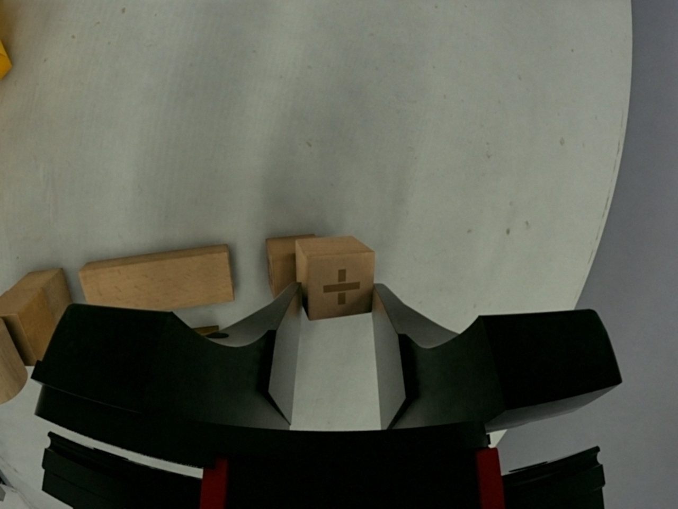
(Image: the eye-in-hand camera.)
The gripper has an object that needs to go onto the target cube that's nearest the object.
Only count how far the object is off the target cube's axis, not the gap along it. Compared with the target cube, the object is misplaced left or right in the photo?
Right
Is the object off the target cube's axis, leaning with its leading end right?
yes
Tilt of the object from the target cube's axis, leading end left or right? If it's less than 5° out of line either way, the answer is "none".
none
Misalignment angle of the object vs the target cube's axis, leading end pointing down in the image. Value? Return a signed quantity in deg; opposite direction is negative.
4
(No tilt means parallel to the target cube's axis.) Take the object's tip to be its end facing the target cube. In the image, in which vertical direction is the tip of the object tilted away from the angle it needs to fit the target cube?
Down
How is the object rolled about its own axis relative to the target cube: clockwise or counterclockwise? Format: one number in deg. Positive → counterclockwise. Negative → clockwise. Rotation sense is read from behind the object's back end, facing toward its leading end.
-1
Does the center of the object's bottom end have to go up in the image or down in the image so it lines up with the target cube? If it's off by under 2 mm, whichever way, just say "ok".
down
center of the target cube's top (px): (302, 279)
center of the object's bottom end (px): (324, 265)
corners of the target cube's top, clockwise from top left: (271, 255), (330, 249), (330, 300), (276, 308)
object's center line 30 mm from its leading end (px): (341, 287)
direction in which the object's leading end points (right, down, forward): [-0.29, -0.29, 0.91]
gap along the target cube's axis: 3 mm
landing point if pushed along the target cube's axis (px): (322, 262)
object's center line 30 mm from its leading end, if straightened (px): (344, 290)
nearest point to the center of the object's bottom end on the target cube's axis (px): (303, 281)
